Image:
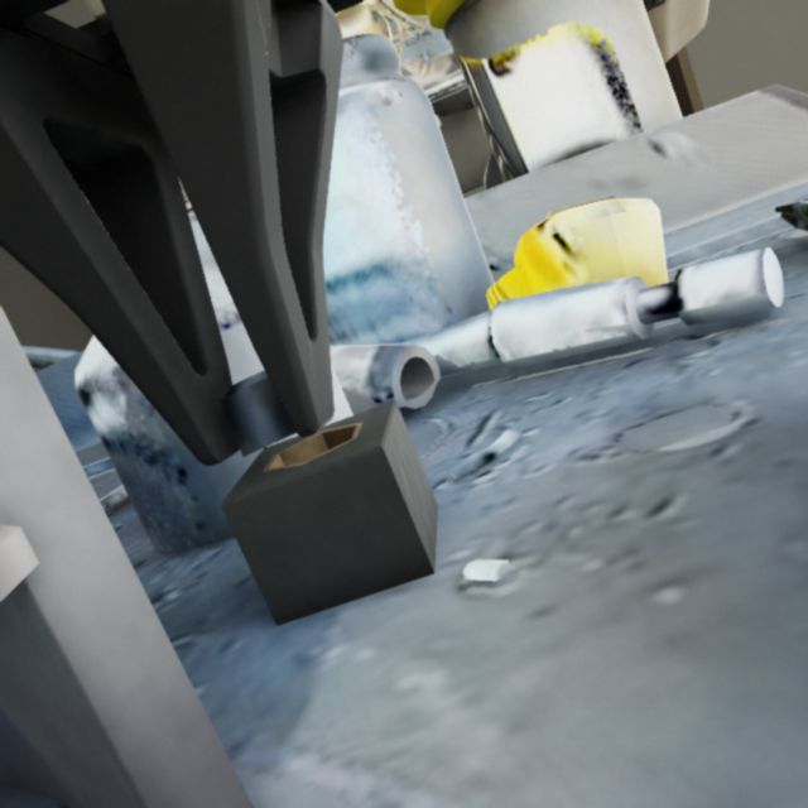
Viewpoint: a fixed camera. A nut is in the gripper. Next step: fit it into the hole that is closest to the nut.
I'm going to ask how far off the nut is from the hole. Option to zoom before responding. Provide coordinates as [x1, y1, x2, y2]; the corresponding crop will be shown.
[190, 320, 400, 530]
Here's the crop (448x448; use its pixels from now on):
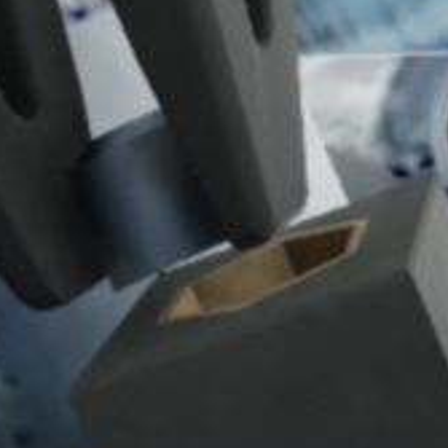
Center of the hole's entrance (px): (264, 270)
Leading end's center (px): (204, 251)
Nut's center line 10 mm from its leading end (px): (155, 146)
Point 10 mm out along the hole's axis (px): (218, 164)
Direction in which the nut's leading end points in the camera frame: [0.42, 0.91, 0.02]
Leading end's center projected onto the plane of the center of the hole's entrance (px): (218, 283)
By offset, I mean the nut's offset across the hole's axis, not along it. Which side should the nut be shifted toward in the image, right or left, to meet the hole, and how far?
Right, 4.0 mm
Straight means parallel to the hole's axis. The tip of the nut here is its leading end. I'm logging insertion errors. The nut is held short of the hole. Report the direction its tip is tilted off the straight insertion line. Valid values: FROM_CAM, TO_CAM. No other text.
TO_CAM
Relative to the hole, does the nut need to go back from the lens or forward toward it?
Forward toward the lens, 2.4 mm.
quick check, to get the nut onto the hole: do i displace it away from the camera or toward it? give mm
toward the camera, 2.4 mm
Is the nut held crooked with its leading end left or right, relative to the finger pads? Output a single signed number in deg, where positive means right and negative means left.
+7
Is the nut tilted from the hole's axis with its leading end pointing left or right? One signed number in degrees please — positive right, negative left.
+1
